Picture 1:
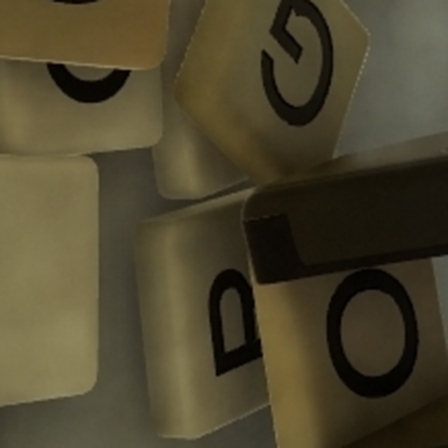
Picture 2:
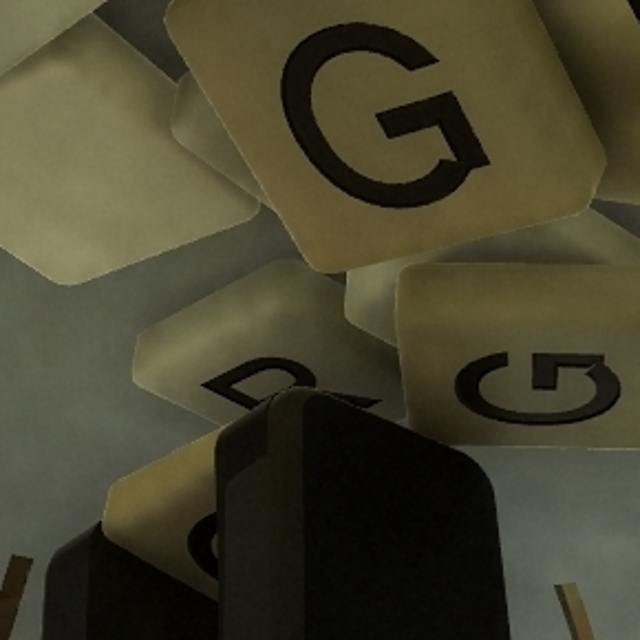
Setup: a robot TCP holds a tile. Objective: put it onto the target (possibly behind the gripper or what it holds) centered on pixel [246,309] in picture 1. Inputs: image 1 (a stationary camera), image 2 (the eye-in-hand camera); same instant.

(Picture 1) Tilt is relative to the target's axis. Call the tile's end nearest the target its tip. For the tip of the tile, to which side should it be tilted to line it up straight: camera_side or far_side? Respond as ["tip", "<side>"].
["tip", "camera_side"]
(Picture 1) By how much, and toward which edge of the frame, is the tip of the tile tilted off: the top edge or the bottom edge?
5.9° toward the bottom edge
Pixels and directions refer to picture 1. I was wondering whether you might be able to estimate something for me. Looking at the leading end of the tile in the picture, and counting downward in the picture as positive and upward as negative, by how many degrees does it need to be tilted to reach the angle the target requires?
-5.9°
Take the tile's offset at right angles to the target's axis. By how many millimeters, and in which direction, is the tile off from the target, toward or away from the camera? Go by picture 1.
2 mm away from the camera
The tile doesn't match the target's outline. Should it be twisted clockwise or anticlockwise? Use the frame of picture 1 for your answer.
anticlockwise
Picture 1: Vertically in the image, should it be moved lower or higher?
Higher
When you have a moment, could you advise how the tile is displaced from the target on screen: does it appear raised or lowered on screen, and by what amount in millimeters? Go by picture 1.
Lowered, 2 mm
